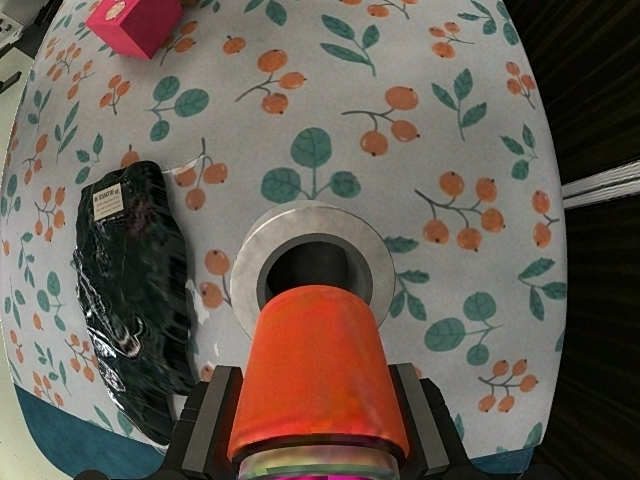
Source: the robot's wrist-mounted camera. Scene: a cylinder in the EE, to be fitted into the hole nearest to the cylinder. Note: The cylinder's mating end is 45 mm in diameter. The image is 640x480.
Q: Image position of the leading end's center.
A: (316, 333)
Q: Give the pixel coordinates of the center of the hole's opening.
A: (316, 292)
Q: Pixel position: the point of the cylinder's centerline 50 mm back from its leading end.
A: (320, 465)
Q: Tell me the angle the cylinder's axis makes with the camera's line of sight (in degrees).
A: 44°
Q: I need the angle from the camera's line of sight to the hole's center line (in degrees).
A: 23°
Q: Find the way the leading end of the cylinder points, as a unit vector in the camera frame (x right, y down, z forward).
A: [-0.03, -0.43, 0.90]
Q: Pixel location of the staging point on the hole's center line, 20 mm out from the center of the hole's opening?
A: (324, 310)
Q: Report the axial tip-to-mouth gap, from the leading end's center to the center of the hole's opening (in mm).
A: 32.0 mm
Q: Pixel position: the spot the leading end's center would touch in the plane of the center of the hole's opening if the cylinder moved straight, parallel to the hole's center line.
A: (305, 299)
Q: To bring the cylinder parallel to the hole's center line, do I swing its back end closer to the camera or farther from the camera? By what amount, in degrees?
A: Closer, 11°
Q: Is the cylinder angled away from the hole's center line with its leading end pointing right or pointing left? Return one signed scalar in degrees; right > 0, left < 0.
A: 12
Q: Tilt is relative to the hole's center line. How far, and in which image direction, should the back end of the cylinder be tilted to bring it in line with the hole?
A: 12° to the right
